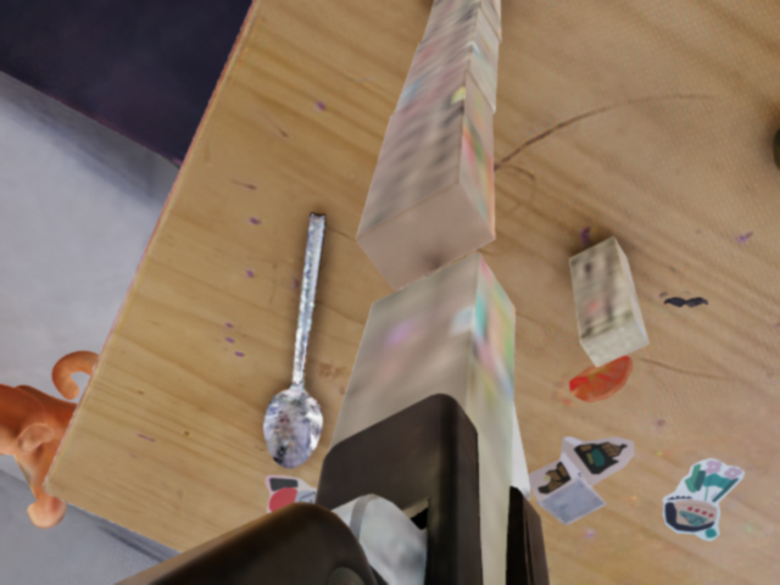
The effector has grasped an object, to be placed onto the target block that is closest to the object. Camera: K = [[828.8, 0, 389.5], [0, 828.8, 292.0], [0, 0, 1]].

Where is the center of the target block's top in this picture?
[424, 239]

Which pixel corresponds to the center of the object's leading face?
[442, 305]

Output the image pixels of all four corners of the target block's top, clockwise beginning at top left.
[353, 239], [457, 180], [497, 240], [393, 293]

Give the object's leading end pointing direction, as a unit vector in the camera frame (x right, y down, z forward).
[0.13, -0.52, 0.85]

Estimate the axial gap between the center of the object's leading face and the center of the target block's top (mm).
10.0 mm

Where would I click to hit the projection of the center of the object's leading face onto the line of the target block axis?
[420, 264]

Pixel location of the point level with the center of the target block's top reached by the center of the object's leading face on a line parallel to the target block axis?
[445, 279]

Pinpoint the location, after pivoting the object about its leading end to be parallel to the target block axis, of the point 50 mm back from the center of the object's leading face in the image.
[424, 485]

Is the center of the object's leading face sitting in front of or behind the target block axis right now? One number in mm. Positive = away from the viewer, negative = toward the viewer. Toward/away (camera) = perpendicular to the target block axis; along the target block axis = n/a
+8.8

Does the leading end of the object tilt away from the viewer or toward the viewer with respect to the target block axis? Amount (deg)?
0 degrees

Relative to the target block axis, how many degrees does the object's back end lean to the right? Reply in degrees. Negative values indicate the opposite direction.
-1
